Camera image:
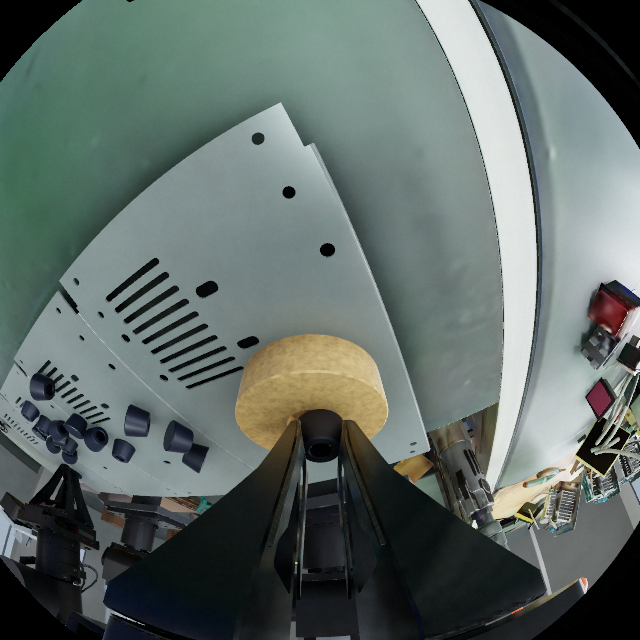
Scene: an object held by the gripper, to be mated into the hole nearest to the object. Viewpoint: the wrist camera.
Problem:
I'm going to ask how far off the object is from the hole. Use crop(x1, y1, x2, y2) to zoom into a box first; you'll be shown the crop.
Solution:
crop(260, 370, 390, 500)
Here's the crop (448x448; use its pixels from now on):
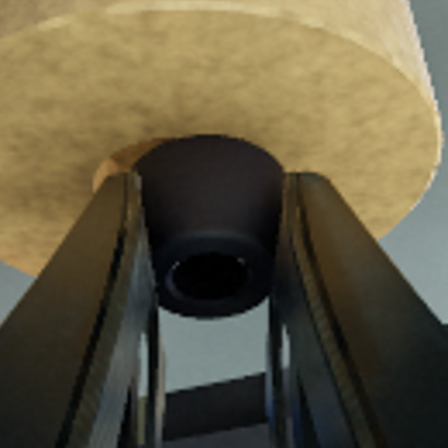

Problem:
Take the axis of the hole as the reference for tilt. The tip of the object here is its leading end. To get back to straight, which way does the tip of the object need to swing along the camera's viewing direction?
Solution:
Toward the camera

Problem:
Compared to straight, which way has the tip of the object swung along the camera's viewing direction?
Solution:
Away from the camera

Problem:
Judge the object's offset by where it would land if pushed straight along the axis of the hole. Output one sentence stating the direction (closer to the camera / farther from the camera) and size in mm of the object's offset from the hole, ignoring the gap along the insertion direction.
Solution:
The object is 3 mm closer to the camera.

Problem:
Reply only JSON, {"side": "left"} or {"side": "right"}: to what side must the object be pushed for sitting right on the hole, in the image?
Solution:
{"side": "left"}
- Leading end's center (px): (206, 193)
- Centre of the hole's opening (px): (179, 186)
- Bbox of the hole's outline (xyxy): [93, 136, 265, 229]
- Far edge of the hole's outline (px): (182, 229)
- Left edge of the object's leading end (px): (121, 195)
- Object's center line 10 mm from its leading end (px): (209, 260)
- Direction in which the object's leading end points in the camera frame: [-0.03, -0.38, 0.92]
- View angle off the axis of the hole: 57°
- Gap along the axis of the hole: 3 mm
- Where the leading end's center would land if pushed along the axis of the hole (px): (205, 170)
